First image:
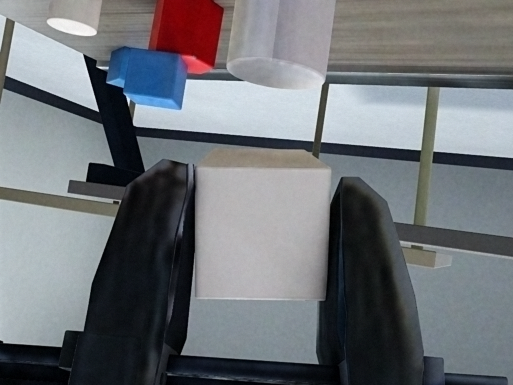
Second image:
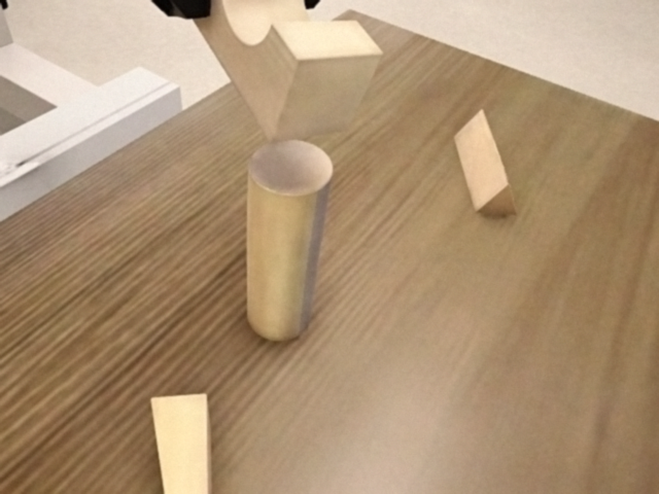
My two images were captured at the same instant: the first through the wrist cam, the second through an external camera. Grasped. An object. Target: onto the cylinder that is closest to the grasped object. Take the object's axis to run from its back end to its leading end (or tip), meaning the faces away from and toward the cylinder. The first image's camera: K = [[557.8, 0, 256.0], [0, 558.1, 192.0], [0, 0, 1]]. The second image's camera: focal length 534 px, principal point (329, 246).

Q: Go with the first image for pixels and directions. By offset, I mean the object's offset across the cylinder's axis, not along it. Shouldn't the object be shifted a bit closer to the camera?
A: No

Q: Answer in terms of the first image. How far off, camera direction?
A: 17.8 mm too close to the camera.

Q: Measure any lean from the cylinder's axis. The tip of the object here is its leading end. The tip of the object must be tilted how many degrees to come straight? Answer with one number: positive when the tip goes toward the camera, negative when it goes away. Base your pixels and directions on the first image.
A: -11.6°

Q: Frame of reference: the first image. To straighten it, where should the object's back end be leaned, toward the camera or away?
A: It should be leaned toward the camera.

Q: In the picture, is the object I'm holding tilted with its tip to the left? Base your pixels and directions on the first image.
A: Yes
